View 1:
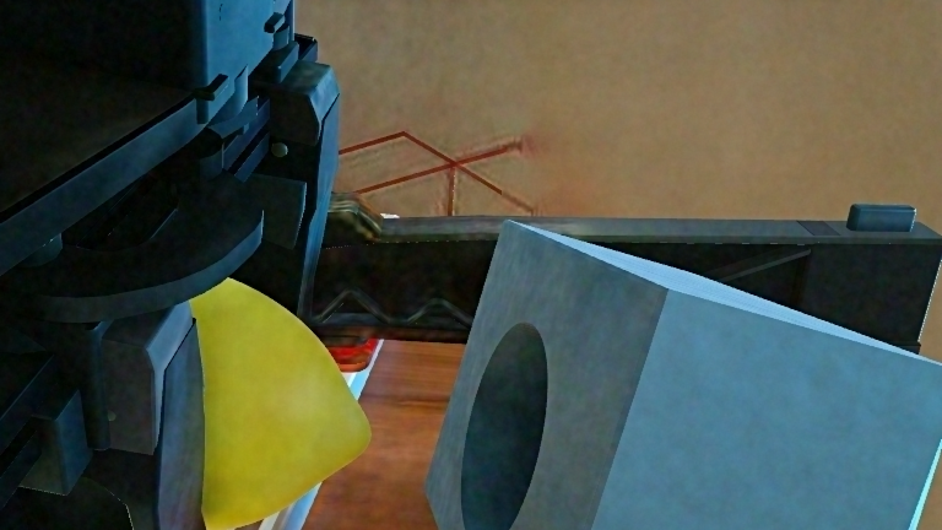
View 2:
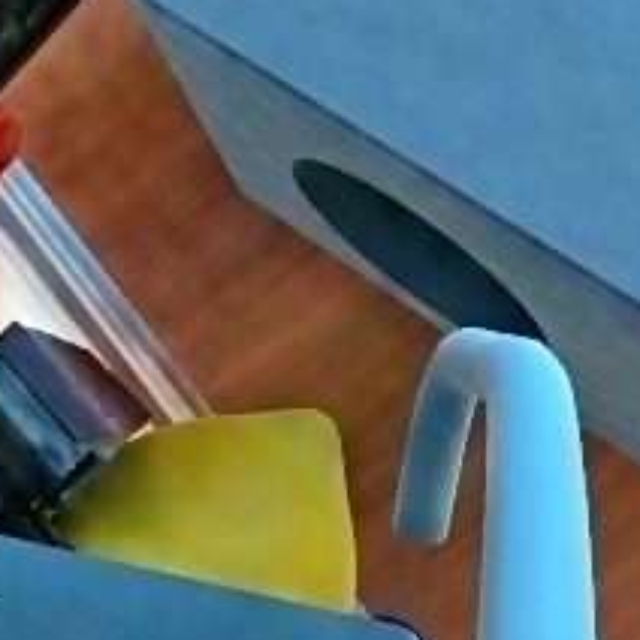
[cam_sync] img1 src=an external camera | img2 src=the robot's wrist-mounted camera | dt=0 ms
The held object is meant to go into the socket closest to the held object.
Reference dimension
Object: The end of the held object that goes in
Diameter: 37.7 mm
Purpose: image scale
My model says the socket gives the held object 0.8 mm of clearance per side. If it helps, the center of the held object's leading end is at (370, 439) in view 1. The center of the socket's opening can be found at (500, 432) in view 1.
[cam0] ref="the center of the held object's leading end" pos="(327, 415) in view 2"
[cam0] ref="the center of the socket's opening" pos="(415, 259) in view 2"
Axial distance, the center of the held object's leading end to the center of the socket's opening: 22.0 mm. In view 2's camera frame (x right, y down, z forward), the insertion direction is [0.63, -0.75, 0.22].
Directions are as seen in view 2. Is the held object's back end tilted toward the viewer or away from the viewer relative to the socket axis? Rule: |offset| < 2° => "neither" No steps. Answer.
neither
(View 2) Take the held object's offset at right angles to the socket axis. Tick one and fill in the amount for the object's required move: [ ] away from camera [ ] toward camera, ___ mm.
Toward camera, 4.8 mm
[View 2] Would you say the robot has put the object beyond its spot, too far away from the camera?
Yes
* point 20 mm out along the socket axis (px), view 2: (319, 385)
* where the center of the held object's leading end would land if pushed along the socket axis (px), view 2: (429, 280)
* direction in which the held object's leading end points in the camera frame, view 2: [0.64, -0.74, 0.22]
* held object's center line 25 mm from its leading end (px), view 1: (218, 405)
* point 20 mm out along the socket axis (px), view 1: (389, 408)
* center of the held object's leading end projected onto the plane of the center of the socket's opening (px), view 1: (493, 465)
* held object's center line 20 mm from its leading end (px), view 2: (226, 544)
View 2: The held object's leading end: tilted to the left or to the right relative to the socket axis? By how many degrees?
right, 1°
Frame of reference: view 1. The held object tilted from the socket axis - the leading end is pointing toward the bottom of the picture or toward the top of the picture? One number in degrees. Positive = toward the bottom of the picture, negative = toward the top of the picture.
1
